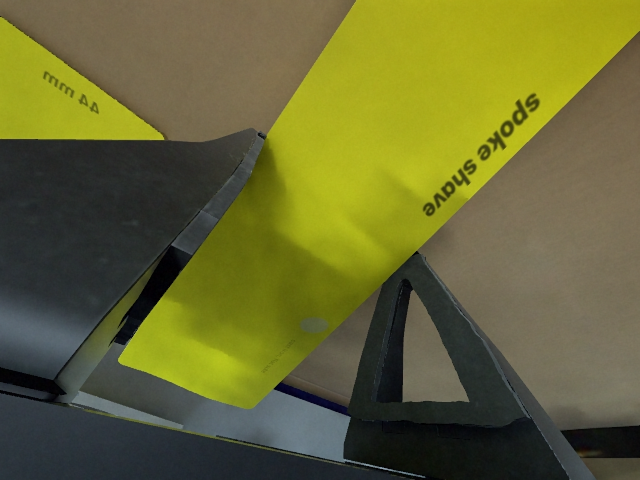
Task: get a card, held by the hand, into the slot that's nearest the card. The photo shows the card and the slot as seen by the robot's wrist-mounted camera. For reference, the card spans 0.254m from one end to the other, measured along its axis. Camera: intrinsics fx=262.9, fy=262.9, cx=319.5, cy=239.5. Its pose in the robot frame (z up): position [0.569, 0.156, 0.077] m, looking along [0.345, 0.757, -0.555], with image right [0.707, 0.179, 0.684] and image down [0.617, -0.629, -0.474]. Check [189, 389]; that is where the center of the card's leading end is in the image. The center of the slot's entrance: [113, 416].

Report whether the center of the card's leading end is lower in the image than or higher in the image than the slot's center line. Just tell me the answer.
lower
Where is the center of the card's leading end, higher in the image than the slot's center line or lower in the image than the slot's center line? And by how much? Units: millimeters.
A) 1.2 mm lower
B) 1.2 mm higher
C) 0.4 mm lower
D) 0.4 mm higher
A
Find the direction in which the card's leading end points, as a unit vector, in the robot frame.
[0.11, -0.34, -0.94]
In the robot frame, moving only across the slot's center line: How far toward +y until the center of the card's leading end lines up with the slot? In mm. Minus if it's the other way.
0.8
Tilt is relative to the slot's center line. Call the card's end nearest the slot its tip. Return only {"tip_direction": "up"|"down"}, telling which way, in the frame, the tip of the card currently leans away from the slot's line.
{"tip_direction": "down"}
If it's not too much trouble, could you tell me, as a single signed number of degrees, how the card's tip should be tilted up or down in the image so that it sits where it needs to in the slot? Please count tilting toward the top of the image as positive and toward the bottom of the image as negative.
+21°
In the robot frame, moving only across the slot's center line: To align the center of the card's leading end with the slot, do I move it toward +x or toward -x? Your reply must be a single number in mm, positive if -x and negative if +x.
1.8
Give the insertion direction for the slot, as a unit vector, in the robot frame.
[0.00, 0.00, -1.00]
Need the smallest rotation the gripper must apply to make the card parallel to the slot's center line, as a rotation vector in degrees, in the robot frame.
[20, 6, 0]
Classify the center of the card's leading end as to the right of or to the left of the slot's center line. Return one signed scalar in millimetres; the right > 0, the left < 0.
1.5
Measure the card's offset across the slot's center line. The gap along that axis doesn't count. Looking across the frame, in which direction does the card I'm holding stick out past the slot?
To the right.
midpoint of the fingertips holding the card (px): [340, 210]
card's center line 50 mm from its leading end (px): [239, 331]
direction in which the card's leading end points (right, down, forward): [-0.62, 0.72, 0.30]
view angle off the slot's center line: 11°
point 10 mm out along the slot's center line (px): [116, 415]
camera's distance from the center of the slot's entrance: 32.8 cm
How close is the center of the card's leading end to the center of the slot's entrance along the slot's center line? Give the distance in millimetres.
Hard to tell when looking along the axis: about 133 to 167 mm. A side view would help.
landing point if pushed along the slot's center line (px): [114, 418]
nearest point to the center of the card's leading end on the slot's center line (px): [187, 386]
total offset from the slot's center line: 1.9 mm
